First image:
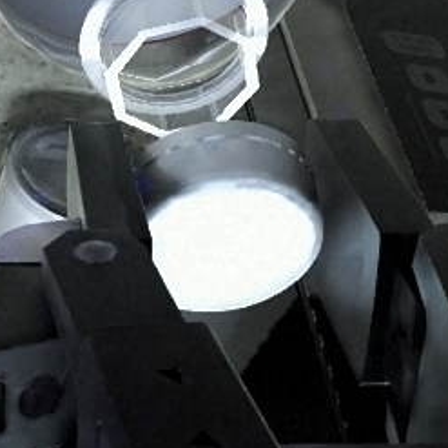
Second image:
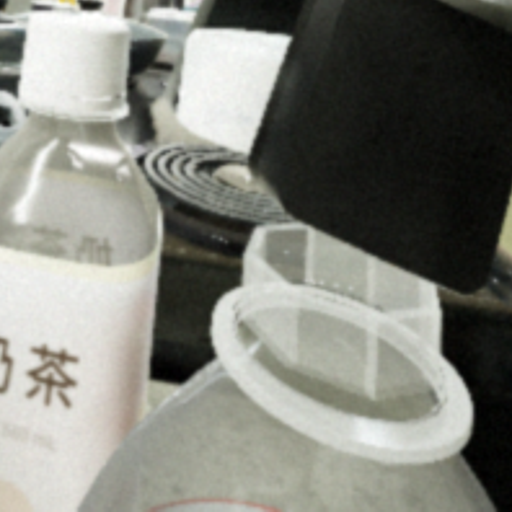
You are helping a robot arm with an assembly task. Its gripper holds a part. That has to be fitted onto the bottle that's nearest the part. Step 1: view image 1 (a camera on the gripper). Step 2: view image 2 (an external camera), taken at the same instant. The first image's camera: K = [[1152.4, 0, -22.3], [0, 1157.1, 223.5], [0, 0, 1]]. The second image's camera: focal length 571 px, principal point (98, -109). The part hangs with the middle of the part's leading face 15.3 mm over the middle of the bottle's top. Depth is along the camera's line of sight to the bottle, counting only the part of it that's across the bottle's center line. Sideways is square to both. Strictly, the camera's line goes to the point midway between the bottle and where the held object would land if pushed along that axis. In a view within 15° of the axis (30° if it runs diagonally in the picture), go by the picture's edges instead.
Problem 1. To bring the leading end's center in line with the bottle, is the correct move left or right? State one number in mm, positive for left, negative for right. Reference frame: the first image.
0.3
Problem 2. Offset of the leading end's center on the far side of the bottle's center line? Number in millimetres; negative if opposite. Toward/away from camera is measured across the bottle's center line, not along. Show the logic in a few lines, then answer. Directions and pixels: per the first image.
The first image: leading end at (211, 193), bottle at (183, 81)
The second image: leading end at (292, 138), bottle at (338, 264)
Let g be the gap along the axis, d the offset away from the first image's camera, and s the offset to the right in the first image
s ≈ 0.3 mm
In the first image it looks 16.5 mm out along the axis: 0.65 g + 0.76 d = 16.5
In the second image it looks 11.8 mm out along the axis: 0.93 g - 0.27 d - 0.26 s = 11.8
Solving: g = 15.3 mm, d = 8.6 mm
Answer: 8.6
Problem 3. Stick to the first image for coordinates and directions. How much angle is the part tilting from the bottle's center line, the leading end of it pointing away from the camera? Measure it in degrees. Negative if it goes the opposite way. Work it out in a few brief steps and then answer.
If it were straight, the part would be seen about 46° from end-on
It's seen about 46° from end-on
Its back end leans 46 - 46 = 0°
Answer: 0
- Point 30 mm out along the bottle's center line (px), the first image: (217, 227)
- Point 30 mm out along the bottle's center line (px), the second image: (350, 21)
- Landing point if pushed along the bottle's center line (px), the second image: (283, 272)
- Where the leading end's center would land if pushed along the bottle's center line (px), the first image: (195, 123)
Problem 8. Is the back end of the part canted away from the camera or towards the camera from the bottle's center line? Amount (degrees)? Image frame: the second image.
1 deg away
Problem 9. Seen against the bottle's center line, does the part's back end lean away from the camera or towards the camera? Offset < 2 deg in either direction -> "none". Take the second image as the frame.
none
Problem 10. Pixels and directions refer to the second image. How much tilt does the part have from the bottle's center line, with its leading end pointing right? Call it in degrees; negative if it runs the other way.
0
